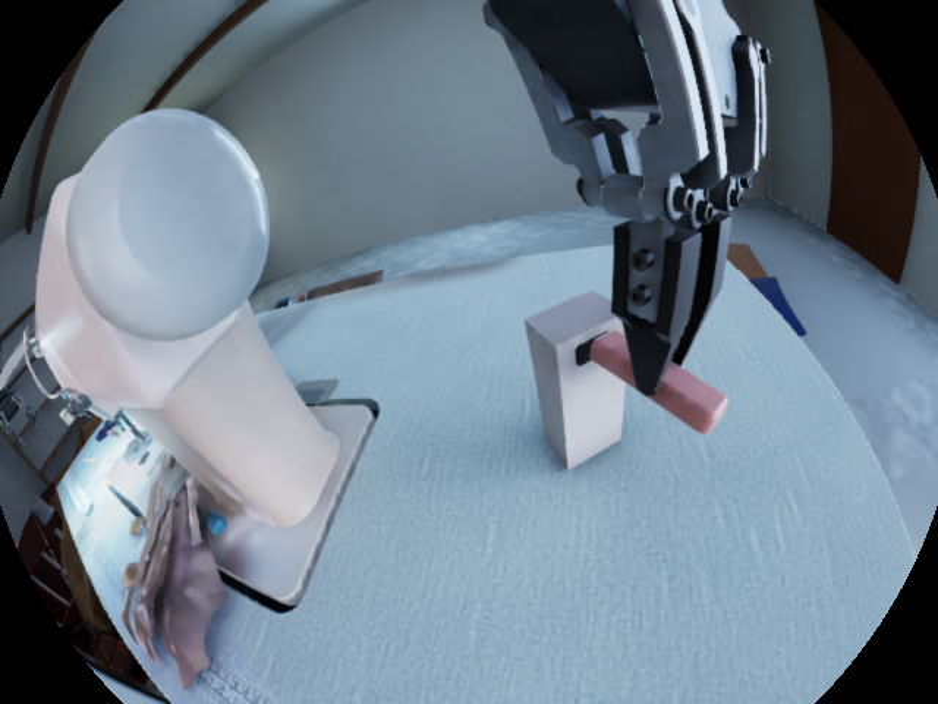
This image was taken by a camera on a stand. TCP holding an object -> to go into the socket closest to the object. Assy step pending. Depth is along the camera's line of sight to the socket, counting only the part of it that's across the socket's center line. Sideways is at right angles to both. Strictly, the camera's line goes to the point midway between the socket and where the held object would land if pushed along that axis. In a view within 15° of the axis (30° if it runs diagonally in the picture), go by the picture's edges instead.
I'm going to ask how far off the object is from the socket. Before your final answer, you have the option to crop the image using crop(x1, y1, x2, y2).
crop(550, 270, 730, 450)
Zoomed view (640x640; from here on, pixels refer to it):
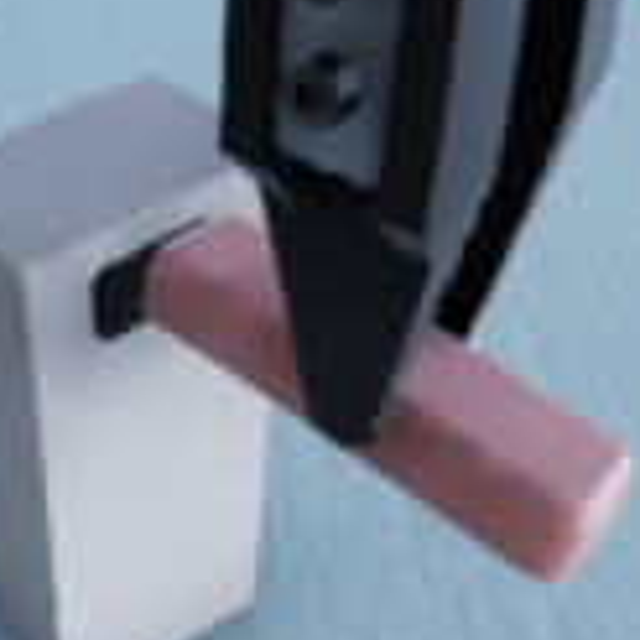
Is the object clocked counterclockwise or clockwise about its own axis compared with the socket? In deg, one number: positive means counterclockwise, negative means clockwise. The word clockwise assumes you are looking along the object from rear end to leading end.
-11
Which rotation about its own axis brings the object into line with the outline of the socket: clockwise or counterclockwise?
counterclockwise
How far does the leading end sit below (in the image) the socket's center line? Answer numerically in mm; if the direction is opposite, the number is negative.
-4
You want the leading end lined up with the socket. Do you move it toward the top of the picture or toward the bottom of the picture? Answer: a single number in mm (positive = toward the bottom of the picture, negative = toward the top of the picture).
4
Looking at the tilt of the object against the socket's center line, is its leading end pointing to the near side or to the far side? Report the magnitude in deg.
10 degrees to the near side
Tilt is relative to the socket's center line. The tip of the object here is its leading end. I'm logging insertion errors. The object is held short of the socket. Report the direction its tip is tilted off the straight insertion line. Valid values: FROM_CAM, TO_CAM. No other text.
TO_CAM
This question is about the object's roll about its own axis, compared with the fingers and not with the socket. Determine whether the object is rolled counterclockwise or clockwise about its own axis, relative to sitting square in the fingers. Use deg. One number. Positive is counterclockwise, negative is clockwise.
-7
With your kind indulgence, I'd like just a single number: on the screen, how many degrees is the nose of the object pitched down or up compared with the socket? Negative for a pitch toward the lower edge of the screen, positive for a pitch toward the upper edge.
-6°
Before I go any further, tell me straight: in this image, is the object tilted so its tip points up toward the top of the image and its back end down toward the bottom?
No
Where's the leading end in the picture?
(181, 258)
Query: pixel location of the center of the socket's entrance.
(155, 279)
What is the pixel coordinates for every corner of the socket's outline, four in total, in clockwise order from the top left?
(88, 272), (215, 210), (215, 286), (94, 348)
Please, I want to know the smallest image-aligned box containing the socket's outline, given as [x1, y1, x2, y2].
[88, 210, 215, 348]
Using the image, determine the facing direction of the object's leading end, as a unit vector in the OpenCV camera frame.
[-0.52, -0.46, 0.72]
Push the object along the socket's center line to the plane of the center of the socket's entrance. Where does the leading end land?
(174, 252)
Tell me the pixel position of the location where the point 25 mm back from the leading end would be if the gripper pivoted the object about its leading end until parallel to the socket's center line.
(325, 371)
